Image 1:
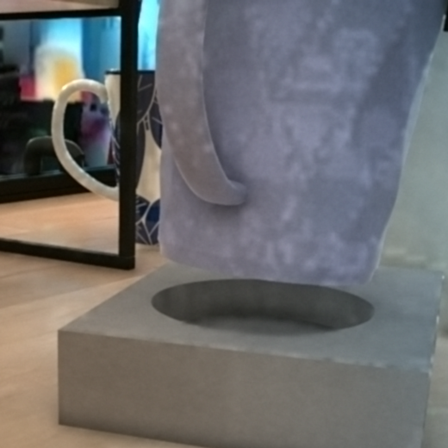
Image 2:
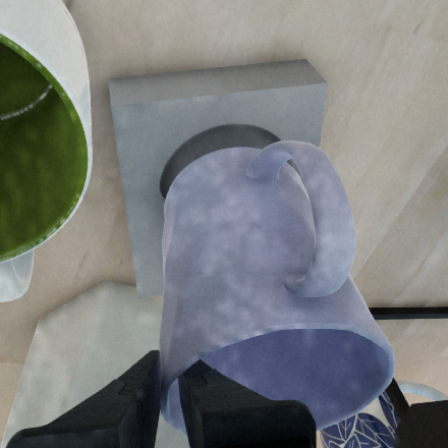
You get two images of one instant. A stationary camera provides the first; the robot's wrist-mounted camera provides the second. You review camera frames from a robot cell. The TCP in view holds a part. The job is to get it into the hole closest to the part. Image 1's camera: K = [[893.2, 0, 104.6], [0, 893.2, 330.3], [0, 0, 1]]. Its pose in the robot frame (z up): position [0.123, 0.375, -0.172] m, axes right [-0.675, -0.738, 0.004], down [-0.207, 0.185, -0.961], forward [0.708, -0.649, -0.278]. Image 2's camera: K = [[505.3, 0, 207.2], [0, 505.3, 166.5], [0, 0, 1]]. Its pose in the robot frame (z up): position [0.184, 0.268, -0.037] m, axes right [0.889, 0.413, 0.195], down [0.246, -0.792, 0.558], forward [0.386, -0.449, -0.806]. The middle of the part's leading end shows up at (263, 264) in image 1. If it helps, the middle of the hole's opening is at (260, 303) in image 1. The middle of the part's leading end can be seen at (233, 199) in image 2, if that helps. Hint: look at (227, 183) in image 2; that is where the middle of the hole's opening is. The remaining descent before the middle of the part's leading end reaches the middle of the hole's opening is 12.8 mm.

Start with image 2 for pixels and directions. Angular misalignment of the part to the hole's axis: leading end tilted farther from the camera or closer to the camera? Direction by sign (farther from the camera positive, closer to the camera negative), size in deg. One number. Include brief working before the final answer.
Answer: If it were straight, the part would be seen about 41° from end-on
It's seen about 45° from end-on
Its rear end leans 45 - 41 = 4° farther from the camera, so its leading end points closer to the camera
Final answer: -4

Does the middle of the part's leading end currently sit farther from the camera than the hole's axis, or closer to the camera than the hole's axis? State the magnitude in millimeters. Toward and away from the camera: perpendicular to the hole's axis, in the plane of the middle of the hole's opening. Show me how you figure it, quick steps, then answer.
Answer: Image 2: leading end at (233, 199), hole at (227, 183)
Image 1: leading end at (263, 264), hole at (260, 303)
Let g be the gap along the axis, d the offset away from image 2's camera, and s the offset to the right in image 2
s ≈ -0.4 mm
In image 2 it looks 8.7 mm out along the axis: 0.63 g + 0.78 d = 8.7
In image 1 it looks 12.6 mm out along the axis: 0.97 g + 0.24 d - 0.02 s = 12.6
Solving: g = 12.8 mm, d = 0.8 mm
Final answer: Farther, 0.8 mm

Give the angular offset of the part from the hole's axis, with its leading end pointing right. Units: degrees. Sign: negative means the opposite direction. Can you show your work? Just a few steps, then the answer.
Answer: Leading end at (233, 199)
50 mm back along its center line: (251, 279)
If it were straight, that would be at (260, 271)
The difference has a component of 11.2 px left
At about 2.32 px/mm, that's 11.2 / 2.32 = 4.8 mm
Its rear end leans asin(4.8 / 50) = 6° that way, so its leading end points right
Final answer: 6
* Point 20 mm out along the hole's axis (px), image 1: (264, 243)
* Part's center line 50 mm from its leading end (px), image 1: (287, 107)
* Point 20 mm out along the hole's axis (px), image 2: (236, 207)
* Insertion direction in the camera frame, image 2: [-0.20, -0.56, 0.81]
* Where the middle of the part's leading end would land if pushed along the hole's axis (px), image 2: (227, 185)
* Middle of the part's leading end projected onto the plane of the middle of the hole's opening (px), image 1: (261, 302)

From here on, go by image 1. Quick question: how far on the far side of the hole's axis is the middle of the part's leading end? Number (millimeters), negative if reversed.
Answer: 0.9

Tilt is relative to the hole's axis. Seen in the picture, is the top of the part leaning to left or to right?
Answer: right
